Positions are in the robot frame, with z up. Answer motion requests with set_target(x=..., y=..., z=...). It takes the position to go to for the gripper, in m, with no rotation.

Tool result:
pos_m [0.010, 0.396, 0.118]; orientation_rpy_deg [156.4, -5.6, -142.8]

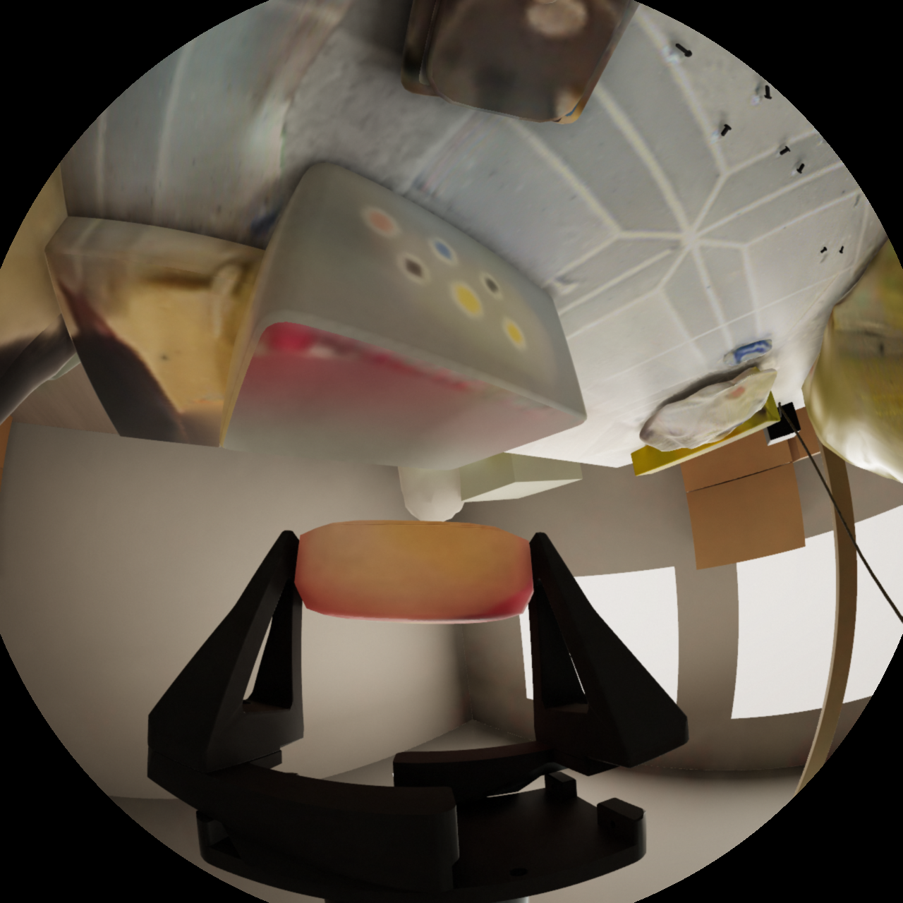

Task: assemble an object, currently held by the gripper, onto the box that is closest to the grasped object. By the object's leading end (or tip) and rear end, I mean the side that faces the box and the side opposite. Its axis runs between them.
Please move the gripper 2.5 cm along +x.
set_target(x=0.035, y=0.396, z=0.118)
